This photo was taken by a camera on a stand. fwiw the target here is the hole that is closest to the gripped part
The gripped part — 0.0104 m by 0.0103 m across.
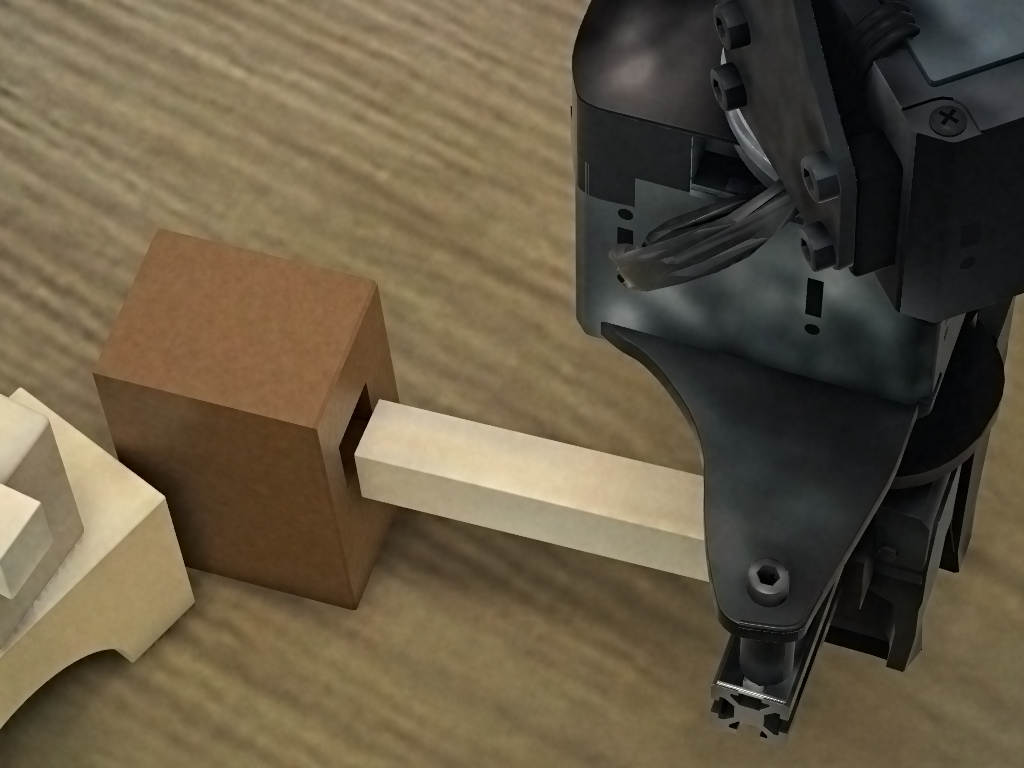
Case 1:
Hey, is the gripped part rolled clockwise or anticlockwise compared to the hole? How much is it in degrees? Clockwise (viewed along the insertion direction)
5 degrees clockwise
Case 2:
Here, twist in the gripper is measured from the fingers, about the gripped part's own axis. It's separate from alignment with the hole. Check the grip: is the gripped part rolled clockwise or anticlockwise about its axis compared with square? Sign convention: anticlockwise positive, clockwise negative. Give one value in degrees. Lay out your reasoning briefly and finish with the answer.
Across its leading end, its midline runs from (357, 476) to (382, 419)
Square in the fingers, that would run from (357, 476) to (382, 419)
So it's rolled about 0°
Answer: 0
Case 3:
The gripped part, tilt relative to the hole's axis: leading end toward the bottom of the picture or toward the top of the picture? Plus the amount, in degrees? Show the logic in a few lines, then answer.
Leading end at (370, 447)
30 mm back along its center line: (571, 496)
If it were straight, that would be at (571, 498)
The difference has a component of 2.0 px toward the top of the picture
At about 7.19 px/mm, that's 2.0 / 7.19 = 0.3 mm
Its rear end leans asin(0.3 / 30) = 1° that way, so its leading end points toward the bottom of the picture
Answer: 1 degree down
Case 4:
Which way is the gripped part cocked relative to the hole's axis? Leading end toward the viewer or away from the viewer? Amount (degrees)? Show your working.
Leading end at (370, 447)
30 mm back along its center line: (571, 496)
If it were straight, that would be at (571, 498)
The difference has a component of 1.3 px toward the viewer
At about 1.52 px/mm, that's 1.3 / 1.52 = 0.9 mm
Its rear end leans asin(0.9 / 30) = 2° that way, so its leading end points away from the viewer
Answer: 2 degrees away
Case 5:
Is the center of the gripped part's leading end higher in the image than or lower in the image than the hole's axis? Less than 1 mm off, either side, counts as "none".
lower
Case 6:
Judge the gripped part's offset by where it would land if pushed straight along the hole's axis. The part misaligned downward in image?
Yes
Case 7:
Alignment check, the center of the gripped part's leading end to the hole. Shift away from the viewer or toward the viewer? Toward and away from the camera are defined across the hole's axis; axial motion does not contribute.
toward
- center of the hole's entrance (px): (356, 435)
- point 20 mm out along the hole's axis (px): (491, 469)
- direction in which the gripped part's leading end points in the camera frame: [-0.94, -0.22, 0.26]
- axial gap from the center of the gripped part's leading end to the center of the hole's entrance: 1.3 mm
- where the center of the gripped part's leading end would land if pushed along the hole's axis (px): (361, 445)
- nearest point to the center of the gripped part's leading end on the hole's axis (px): (365, 437)
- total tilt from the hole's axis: 2 degrees
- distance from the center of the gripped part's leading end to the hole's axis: 3.8 mm
